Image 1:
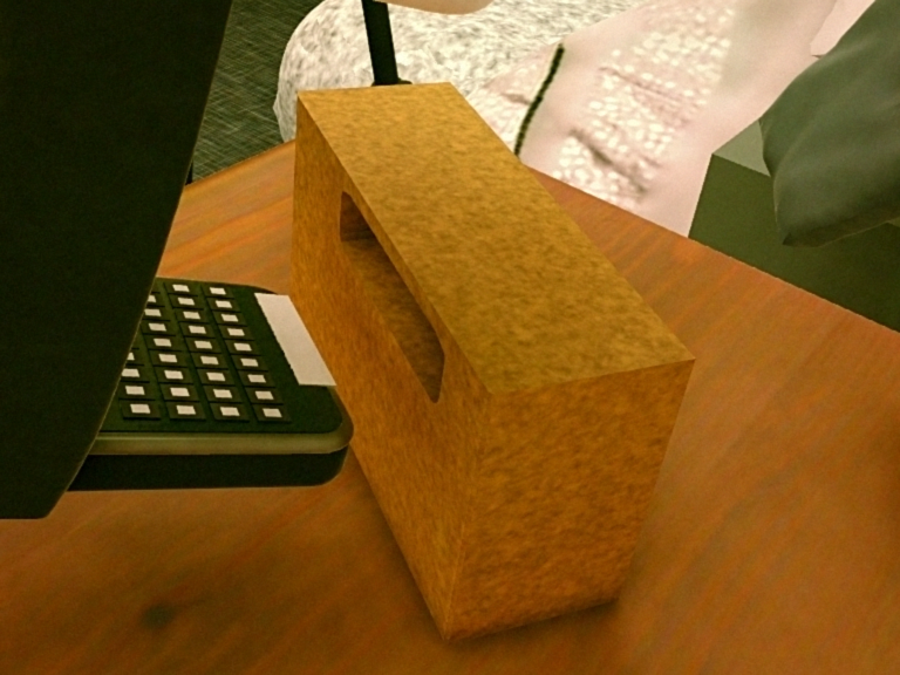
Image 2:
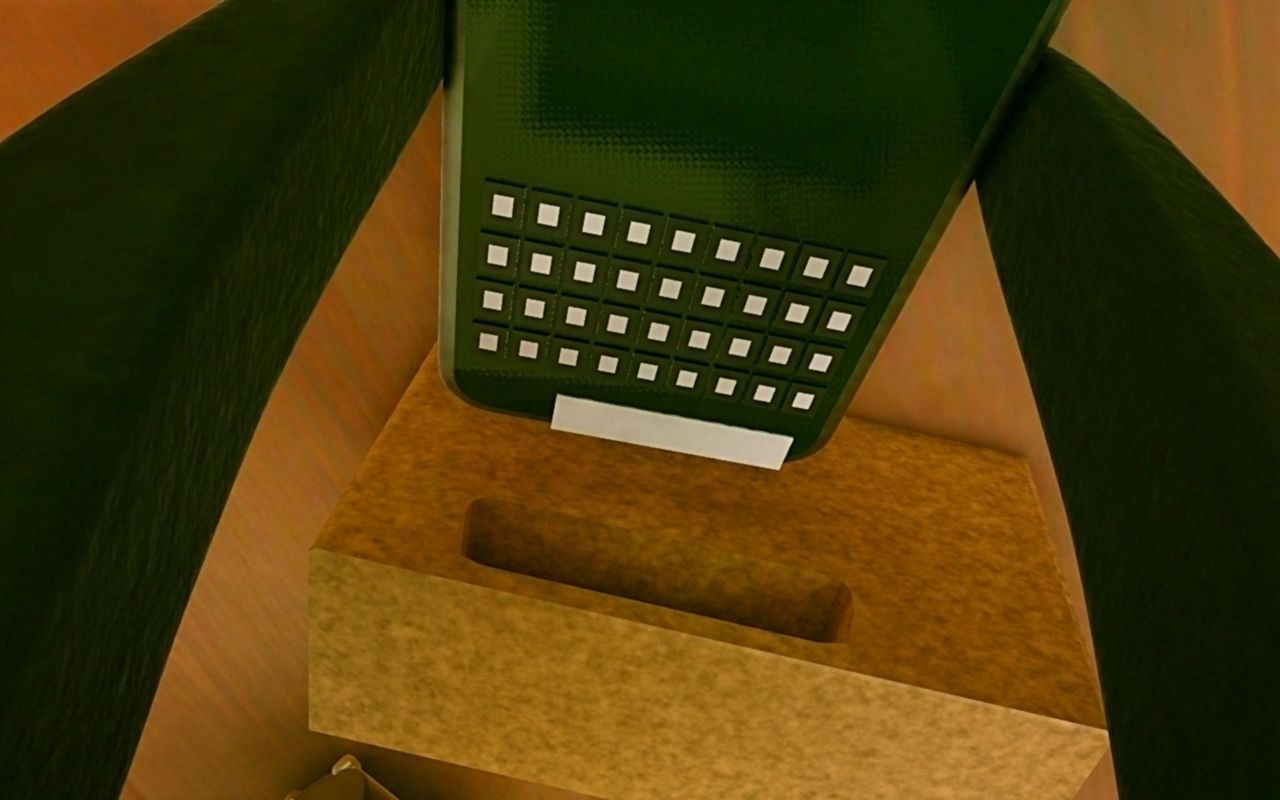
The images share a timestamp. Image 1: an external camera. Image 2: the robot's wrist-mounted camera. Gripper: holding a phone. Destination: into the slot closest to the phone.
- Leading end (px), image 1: x=315, y=376
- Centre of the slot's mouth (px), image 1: x=386, y=288
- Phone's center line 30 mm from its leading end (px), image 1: x=158, y=372
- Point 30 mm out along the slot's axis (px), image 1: x=233, y=308
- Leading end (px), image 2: x=634, y=418
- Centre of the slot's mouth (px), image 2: x=656, y=568
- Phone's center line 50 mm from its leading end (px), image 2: x=706, y=116
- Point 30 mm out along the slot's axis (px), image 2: x=700, y=398
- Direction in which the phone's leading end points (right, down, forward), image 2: [-0.16, 0.67, 0.72]
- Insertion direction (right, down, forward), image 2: [-0.18, 0.81, 0.55]
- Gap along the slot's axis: 1.60 cm
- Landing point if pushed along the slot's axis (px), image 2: x=615, y=501
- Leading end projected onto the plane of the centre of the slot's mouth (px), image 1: x=394, y=363
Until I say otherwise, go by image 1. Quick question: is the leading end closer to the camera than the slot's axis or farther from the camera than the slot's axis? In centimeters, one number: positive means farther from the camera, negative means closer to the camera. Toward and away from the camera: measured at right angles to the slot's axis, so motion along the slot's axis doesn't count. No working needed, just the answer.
0.18
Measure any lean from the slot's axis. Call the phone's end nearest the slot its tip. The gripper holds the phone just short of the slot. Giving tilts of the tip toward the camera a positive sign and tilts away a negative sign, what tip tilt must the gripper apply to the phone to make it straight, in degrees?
+7°
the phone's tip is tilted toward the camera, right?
no
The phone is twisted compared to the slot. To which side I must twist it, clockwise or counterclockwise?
Clockwise
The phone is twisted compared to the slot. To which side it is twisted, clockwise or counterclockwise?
Counterclockwise
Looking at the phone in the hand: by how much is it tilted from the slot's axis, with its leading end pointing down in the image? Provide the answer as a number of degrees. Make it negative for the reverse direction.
10
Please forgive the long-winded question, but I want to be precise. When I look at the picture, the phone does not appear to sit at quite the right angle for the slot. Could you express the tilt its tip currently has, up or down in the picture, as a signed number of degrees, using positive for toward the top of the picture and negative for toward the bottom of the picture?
-10°
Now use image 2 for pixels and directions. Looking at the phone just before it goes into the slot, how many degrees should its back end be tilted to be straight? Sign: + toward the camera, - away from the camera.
-12°
